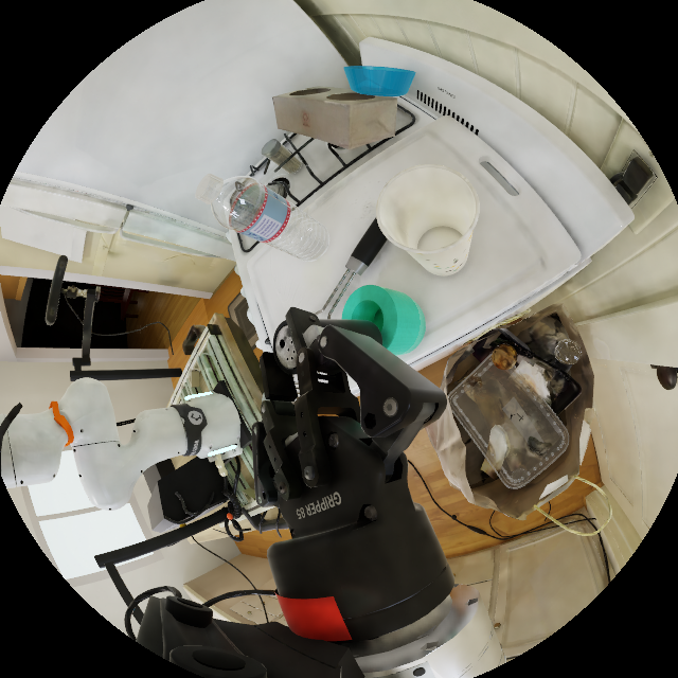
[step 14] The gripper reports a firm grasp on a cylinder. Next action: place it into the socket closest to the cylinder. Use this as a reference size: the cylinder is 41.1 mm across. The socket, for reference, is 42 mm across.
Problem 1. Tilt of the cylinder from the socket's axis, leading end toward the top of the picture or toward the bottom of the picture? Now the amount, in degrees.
up, 2 deg
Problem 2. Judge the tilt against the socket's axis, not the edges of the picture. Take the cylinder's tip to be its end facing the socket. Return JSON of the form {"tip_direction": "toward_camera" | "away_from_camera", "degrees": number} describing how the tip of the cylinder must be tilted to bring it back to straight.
{"tip_direction": "toward_camera", "degrees": 8}
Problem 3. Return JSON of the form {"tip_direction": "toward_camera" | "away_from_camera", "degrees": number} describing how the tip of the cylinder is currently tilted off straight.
{"tip_direction": "away_from_camera", "degrees": 8}
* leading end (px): (364, 341)
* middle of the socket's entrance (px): (366, 321)
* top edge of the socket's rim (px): (366, 299)
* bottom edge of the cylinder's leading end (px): (364, 362)
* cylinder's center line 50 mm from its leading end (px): (329, 344)
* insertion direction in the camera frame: [0.73, 0.00, 0.68]
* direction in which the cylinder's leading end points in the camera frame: [0.63, -0.04, 0.77]
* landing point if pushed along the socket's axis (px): (368, 341)
